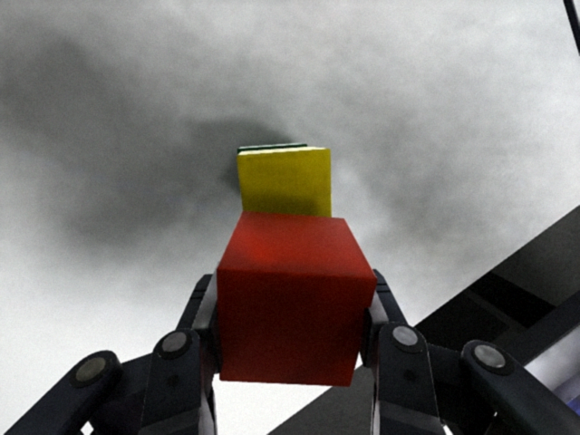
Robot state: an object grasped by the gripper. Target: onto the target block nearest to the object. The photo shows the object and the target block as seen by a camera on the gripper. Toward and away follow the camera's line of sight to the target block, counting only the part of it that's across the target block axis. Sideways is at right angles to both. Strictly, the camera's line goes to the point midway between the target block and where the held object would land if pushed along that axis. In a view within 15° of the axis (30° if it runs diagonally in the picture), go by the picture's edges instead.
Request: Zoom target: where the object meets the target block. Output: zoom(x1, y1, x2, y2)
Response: zoom(140, 110, 400, 370)
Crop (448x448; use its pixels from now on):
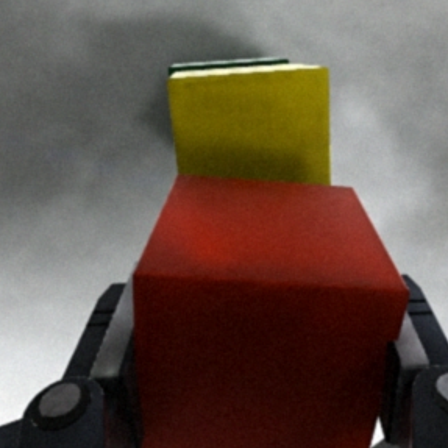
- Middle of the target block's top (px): (254, 153)
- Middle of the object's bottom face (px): (258, 256)
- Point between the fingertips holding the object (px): (259, 280)
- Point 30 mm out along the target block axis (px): (270, 178)
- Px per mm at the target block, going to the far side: 3.1
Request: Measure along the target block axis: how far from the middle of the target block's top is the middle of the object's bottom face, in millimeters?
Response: Hard to tell from nearly end-on: roughly 10 to 25 mm. A side view would settle it.
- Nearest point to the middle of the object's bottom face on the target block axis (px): (262, 165)
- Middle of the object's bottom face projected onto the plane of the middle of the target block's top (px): (251, 234)
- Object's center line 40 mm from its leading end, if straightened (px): (283, 338)
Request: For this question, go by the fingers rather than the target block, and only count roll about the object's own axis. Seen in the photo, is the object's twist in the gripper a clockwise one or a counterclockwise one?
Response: It's a clockwise twist.
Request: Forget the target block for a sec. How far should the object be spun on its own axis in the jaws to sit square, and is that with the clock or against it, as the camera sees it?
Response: 7 degrees against the clock
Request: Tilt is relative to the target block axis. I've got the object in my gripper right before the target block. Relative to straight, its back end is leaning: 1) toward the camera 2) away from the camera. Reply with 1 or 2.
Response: 2
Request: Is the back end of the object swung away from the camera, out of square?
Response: Yes
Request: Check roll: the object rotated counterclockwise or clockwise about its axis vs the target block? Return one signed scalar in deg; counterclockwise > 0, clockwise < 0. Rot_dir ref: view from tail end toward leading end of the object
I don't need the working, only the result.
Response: -8
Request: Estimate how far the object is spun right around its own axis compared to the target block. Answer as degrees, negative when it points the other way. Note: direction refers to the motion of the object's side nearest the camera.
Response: +8
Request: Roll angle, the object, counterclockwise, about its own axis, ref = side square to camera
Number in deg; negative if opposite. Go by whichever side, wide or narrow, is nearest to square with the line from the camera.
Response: -6
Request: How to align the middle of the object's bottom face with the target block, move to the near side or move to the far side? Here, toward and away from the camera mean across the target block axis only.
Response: Near side
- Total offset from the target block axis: 27.7 mm
